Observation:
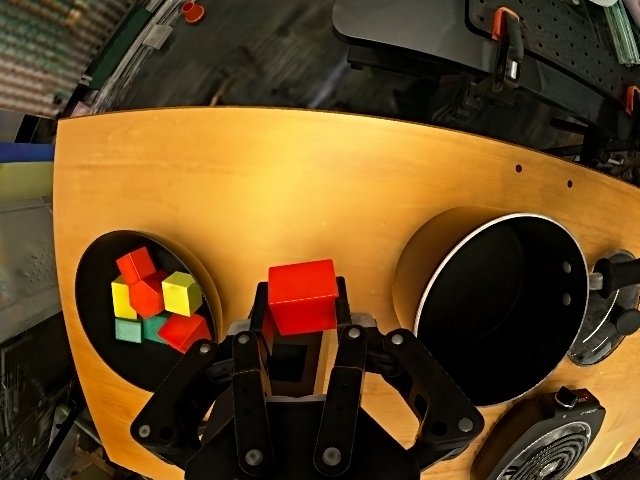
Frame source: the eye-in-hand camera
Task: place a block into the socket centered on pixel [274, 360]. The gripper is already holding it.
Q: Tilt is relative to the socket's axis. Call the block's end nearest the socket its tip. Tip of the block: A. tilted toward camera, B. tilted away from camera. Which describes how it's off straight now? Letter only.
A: B

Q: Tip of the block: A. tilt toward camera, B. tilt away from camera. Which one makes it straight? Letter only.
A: A

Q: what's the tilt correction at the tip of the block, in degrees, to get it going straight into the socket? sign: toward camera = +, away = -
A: +13°

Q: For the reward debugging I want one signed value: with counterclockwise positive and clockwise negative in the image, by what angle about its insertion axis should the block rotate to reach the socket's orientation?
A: -12°

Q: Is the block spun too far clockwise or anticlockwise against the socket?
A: anticlockwise

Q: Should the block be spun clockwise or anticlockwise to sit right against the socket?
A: clockwise

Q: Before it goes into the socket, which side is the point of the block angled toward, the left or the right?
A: It's angled toward the right.

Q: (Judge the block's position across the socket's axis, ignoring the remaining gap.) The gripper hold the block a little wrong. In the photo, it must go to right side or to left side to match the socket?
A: Left side

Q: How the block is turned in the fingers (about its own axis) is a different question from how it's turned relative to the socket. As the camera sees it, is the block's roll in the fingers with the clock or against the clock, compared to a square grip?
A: against the clock

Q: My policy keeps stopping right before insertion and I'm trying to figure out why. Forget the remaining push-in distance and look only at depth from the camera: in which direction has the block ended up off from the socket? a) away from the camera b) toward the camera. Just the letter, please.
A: a

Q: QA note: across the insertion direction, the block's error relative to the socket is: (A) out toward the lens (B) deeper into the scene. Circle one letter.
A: B
